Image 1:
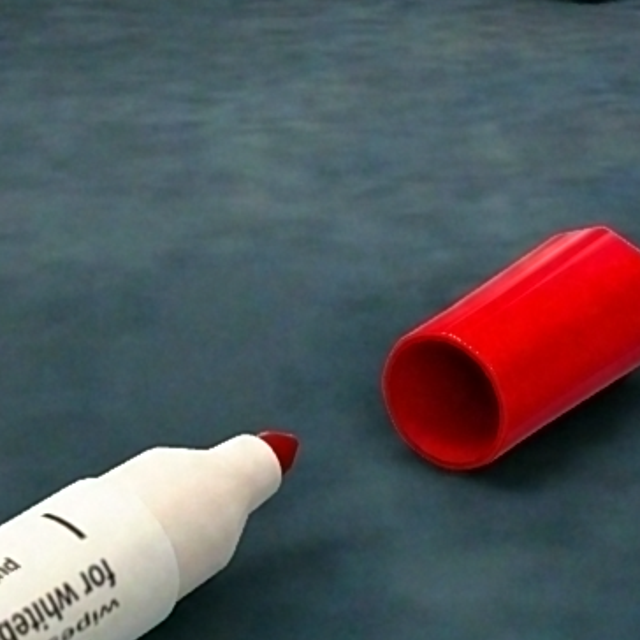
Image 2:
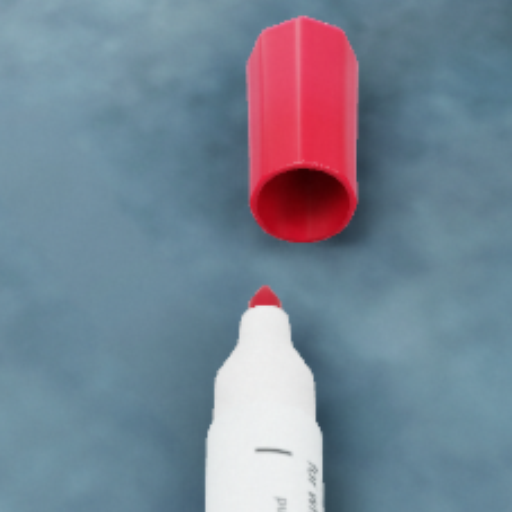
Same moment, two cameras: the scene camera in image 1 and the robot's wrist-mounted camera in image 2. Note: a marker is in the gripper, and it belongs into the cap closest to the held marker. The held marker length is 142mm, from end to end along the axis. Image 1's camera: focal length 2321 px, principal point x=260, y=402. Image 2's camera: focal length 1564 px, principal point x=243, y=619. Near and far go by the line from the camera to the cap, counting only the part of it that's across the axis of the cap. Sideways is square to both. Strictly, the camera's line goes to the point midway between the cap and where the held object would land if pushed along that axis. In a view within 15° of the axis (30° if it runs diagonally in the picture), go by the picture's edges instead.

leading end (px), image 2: x=265, y=290
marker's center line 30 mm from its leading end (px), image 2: x=264, y=462
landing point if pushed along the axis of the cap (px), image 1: x=400, y=373
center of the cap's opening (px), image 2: x=303, y=204
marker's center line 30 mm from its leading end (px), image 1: x=87, y=571
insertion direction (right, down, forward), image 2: [0.02, -0.84, 0.54]
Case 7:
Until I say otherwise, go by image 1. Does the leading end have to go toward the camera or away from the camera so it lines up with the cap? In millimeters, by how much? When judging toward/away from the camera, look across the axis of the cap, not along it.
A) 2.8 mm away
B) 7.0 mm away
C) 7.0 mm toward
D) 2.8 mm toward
D
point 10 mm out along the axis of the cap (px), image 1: x=387, y=438
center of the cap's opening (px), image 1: x=443, y=401
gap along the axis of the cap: 18.5 mm
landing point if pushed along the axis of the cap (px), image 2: x=266, y=196
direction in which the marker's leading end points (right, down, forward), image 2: [0.01, -0.84, 0.55]
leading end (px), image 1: x=292, y=442
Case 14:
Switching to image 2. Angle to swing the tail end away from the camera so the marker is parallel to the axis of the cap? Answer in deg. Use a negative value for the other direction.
0
